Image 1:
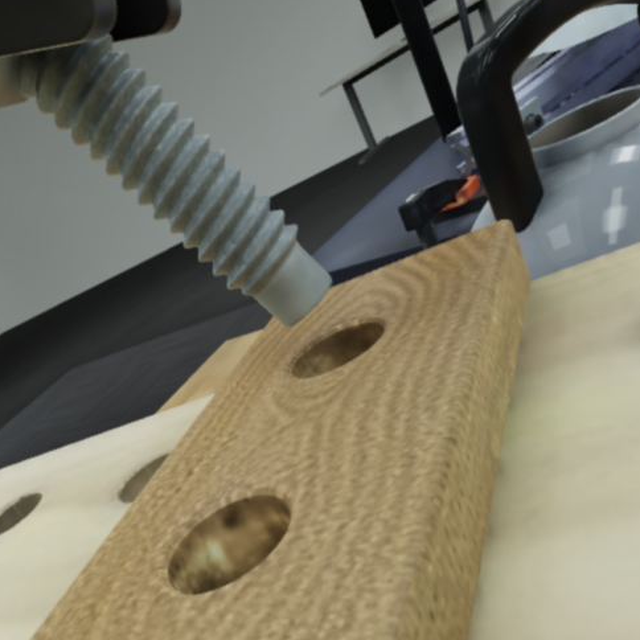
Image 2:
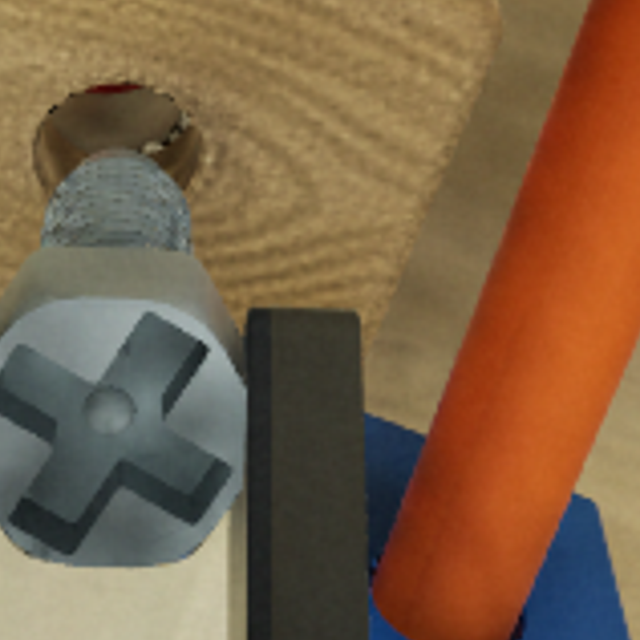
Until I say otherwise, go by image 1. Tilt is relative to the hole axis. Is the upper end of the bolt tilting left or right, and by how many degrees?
Left, 18 degrees
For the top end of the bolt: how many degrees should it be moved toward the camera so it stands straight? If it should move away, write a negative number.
+4°
